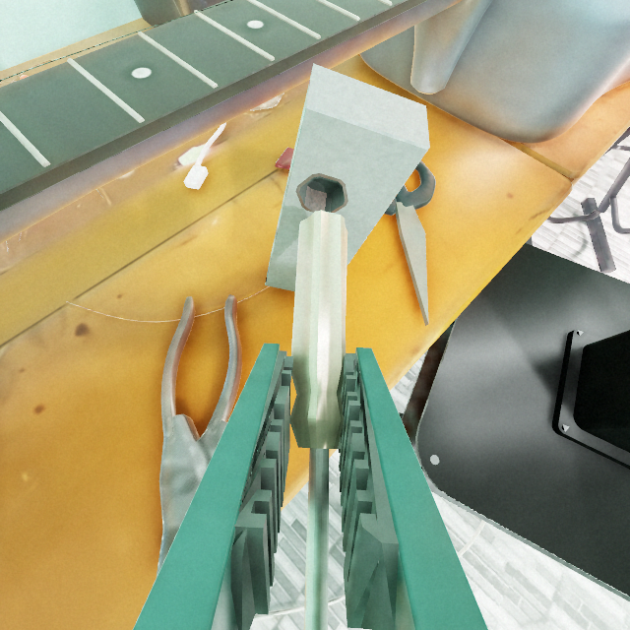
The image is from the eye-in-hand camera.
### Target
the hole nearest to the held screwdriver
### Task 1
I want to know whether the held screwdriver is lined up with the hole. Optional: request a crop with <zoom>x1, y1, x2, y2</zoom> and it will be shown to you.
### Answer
<zoom>170, 50, 510, 390</zoom>
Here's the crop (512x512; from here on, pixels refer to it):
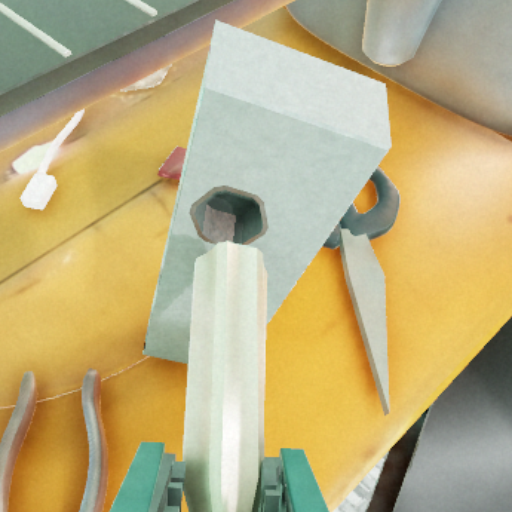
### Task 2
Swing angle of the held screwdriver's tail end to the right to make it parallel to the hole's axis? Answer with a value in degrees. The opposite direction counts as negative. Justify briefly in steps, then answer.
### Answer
Leading end at [231, 257]
50 mm back along its center line: [226, 484]
If it were straight, that would be at [208, 484]
The difference has a component of 17.7 px to the right
At about 5.79 px/mm, that's 17.7 / 5.79 = 3.1 mm
Its tail end leans asin(3.1 / 50) = 4° that way, so its leading end points to the left
=> -4
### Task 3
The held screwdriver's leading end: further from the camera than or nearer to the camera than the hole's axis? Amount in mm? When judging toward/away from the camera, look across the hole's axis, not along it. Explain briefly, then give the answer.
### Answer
Leading end at [231, 257], hole at [229, 219]
Gap along the axis ≈ 19.1 mm
Pushed straight in, it lands at [238, 194]
Its miss has a component of 26.3 px nearer to the camera
Scale that way ≈ 3.28 px/mm
Offset = 26.3 / 3.28 = 8.0 mm
=> Nearer, 8.0 mm
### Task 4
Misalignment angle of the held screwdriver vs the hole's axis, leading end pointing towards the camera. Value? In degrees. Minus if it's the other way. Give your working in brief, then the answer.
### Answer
Leading end at [231, 257]
50 mm back along its center line: [226, 484]
If it were straight, that would be at [208, 484]
The difference has a component of 0.6 px nearer to the camera
At about 1.29 px/mm, that's 0.6 / 1.29 = 0.5 mm
Its tail end leans asin(0.5 / 50) = 1° that way, so its leading end points further from the camera
=> -1
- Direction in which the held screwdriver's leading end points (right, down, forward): [0.03, -0.91, 0.41]
